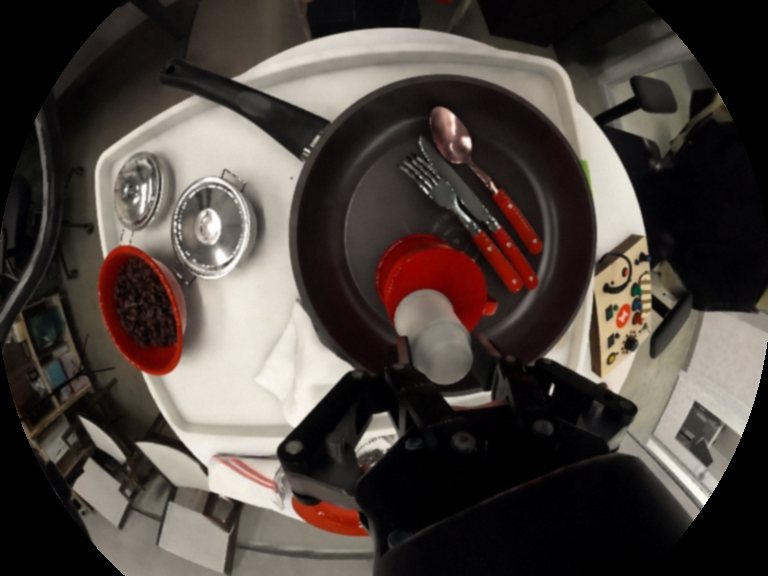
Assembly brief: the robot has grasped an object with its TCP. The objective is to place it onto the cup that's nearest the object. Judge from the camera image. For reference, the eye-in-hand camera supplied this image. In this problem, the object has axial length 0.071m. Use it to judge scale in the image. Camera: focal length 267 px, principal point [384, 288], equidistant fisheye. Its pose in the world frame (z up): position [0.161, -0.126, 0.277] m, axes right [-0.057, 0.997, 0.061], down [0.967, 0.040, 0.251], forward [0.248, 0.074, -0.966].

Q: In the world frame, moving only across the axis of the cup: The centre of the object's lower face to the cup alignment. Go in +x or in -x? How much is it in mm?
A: -x, 14.7 mm

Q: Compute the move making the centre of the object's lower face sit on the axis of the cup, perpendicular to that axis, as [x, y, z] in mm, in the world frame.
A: [-14.7, 10.5, 0.0]

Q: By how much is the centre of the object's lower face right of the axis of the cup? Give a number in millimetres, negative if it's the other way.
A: -11.4

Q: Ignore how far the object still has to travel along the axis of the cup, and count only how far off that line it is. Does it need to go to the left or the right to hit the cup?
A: right

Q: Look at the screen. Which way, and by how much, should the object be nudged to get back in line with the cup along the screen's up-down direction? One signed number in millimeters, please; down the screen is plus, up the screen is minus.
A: -14.1 mm

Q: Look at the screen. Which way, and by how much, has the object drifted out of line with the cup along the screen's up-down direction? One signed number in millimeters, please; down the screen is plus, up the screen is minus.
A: +14.1 mm

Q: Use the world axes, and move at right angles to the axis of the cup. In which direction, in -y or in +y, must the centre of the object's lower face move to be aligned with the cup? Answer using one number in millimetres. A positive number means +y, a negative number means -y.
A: +10.5

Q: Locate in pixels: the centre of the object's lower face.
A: [424, 318]

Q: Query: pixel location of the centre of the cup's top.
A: [439, 300]

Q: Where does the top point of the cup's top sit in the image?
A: [441, 247]

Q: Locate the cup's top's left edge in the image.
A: [386, 301]

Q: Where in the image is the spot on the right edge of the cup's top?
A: [487, 298]

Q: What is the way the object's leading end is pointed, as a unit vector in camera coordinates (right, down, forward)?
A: [-0.06, -0.26, 0.96]

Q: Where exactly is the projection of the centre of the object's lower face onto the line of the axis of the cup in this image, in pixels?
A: [439, 300]

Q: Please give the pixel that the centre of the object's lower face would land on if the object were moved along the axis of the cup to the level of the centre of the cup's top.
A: [424, 318]
